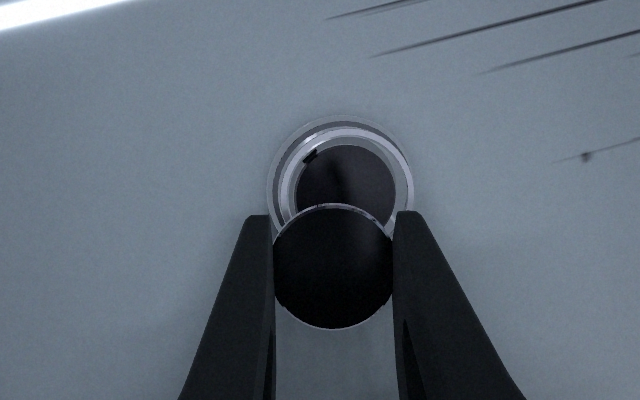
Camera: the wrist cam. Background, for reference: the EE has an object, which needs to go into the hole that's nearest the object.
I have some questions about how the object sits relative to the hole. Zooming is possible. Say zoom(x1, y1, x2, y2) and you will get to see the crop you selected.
zoom(110, 50, 460, 400)
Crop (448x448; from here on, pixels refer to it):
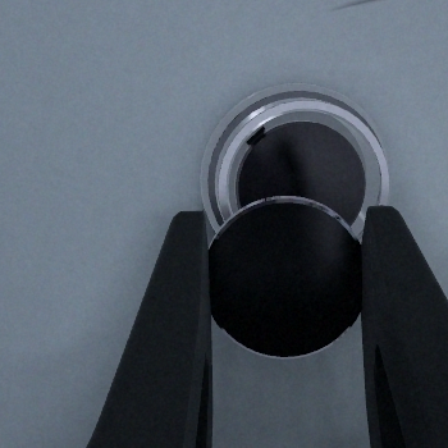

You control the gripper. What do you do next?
Tilt the object's rear end 6 deg right, pivoting on its leading end. Move the object 6.3 mm right and 7.1 mm up in the image. Then push it straight in.
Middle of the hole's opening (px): (304, 187)
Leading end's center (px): (284, 273)
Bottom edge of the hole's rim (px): (304, 262)
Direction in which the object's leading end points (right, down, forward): [-0.02, -0.18, 0.98]
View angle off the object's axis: 15 deg
